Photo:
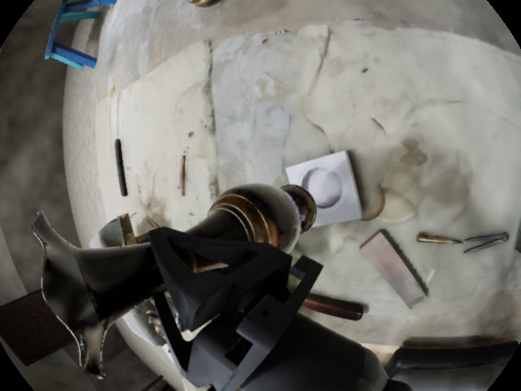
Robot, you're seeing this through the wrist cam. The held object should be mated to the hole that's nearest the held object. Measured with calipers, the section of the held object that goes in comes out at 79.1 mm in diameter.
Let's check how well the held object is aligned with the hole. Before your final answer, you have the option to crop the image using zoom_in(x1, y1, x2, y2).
zoom_in(80, 71, 400, 391)
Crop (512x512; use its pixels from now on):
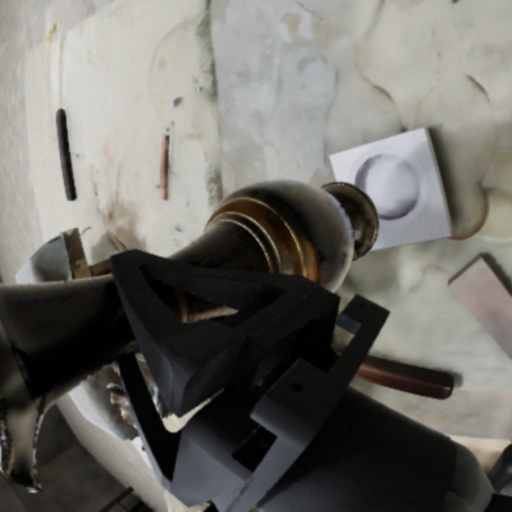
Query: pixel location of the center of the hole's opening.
[386, 187]
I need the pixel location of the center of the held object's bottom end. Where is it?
[341, 221]
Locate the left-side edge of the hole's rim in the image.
[354, 184]
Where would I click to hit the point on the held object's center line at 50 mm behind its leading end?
[317, 232]
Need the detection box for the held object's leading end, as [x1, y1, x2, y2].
[306, 181, 379, 260]
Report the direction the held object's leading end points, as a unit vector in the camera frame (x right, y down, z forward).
[0.54, -0.12, 0.83]
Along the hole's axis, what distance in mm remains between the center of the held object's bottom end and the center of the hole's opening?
Unclear at this size: roughly 87 to 129 mm. A closer look would settle it.
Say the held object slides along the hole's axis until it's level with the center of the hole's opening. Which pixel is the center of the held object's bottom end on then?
[367, 200]
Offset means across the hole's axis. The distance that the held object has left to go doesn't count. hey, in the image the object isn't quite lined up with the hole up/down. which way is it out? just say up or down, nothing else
down
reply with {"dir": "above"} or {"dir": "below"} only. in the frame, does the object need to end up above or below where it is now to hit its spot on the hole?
{"dir": "above"}
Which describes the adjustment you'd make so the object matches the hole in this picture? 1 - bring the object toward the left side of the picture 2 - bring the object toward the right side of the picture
2
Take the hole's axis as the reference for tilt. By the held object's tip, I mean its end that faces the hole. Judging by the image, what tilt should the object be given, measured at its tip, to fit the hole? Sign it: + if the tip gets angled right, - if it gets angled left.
-4°
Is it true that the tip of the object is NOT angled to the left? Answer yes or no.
yes
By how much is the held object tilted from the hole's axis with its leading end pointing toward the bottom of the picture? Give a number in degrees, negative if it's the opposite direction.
5
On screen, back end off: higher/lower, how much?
Higher, 5°
